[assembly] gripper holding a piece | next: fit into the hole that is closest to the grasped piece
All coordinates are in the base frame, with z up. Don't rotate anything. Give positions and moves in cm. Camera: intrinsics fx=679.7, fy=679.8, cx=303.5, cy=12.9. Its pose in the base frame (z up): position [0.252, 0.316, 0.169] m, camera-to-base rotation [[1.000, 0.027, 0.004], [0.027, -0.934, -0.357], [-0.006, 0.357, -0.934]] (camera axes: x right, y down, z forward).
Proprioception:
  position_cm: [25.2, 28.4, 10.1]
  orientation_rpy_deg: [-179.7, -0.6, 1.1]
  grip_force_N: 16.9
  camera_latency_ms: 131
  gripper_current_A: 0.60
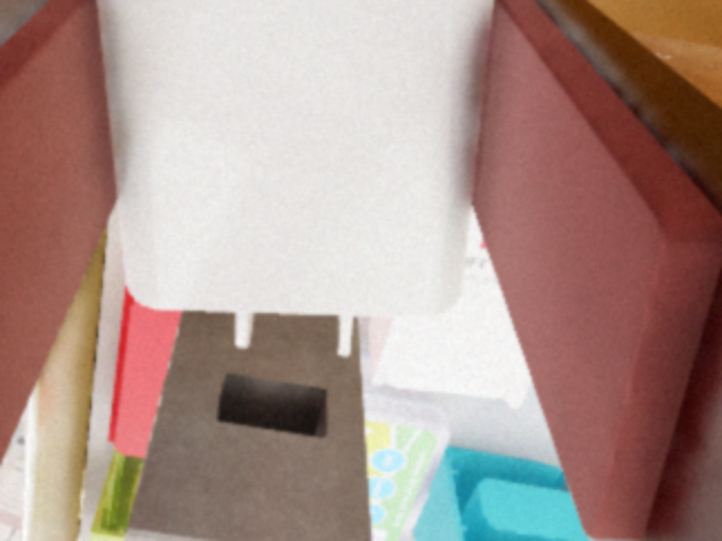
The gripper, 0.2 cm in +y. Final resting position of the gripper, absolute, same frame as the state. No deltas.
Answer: [25.2, 28.6, 10.1]
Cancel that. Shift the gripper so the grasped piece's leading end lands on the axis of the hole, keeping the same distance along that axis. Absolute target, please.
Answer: [25.2, 28.4, 9.6]
